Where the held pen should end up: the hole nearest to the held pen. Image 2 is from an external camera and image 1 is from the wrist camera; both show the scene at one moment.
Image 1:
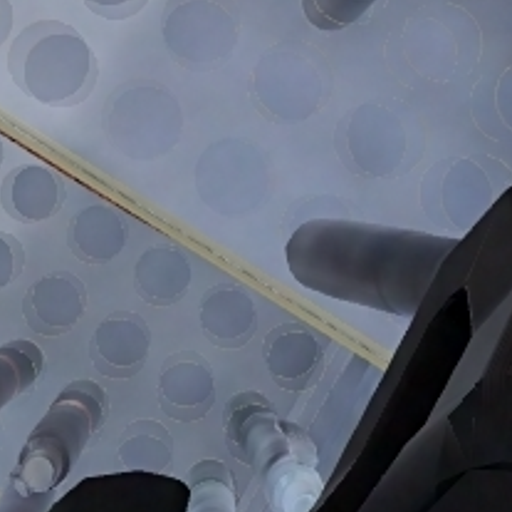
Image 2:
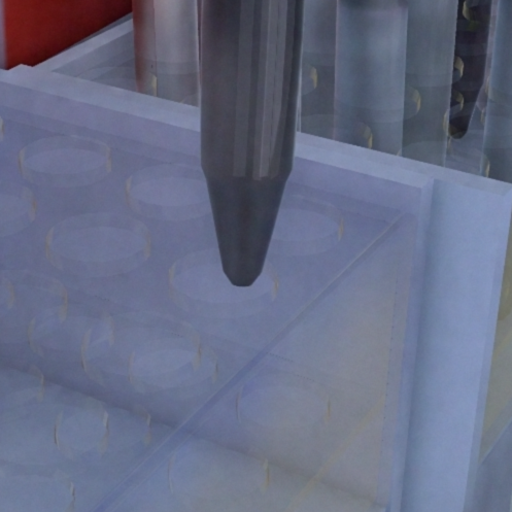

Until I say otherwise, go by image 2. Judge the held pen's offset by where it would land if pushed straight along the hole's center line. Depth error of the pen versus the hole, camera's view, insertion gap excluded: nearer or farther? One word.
nearer
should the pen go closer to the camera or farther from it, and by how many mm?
farther from the camera, 5 mm
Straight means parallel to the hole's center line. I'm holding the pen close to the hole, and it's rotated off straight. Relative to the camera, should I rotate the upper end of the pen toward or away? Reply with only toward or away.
toward
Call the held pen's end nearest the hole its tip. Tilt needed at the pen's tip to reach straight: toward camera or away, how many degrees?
Away, 12°
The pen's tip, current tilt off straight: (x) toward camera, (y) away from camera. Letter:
x
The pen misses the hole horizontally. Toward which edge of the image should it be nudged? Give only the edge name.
left
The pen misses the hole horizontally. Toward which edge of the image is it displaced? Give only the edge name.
right
